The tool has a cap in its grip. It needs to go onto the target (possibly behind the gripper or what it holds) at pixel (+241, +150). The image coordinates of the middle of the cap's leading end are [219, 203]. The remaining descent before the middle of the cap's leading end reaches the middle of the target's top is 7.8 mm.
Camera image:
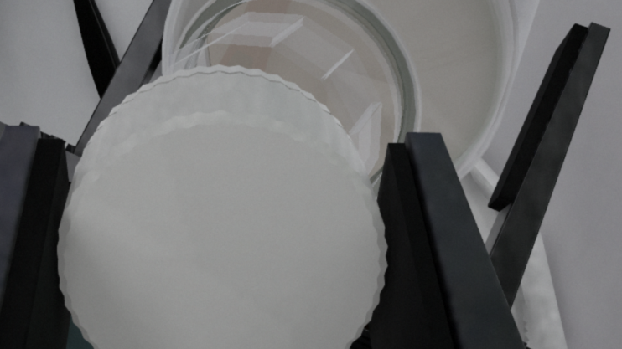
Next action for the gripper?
Swing the cap's back end 21° left, pivoting on its leading end. Shift the cap 4.8 mm toward the top of the picture. Then guide it straight on.
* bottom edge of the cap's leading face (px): [218, 326]
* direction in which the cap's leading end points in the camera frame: [0.01, -0.42, 0.91]
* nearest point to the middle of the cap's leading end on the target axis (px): [222, 169]
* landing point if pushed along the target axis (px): [239, 183]
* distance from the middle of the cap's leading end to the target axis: 4.9 mm
